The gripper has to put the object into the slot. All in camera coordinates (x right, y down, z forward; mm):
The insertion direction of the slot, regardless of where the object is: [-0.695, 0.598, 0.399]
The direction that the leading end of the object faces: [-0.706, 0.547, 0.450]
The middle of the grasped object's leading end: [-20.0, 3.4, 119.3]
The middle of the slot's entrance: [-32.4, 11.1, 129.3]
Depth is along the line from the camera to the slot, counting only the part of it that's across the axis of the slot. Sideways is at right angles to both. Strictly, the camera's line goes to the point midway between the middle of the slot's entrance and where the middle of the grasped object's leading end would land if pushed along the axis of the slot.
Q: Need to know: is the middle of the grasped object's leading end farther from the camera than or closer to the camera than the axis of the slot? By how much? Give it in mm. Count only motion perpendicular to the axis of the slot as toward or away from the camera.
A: 3.6 mm closer

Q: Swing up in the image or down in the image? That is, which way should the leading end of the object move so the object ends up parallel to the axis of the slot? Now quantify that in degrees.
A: 2 degrees down

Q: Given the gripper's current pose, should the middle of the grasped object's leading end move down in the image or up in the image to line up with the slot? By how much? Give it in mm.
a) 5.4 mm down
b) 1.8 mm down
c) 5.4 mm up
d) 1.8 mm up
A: d

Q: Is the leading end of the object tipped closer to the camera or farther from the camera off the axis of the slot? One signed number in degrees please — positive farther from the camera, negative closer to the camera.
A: 4
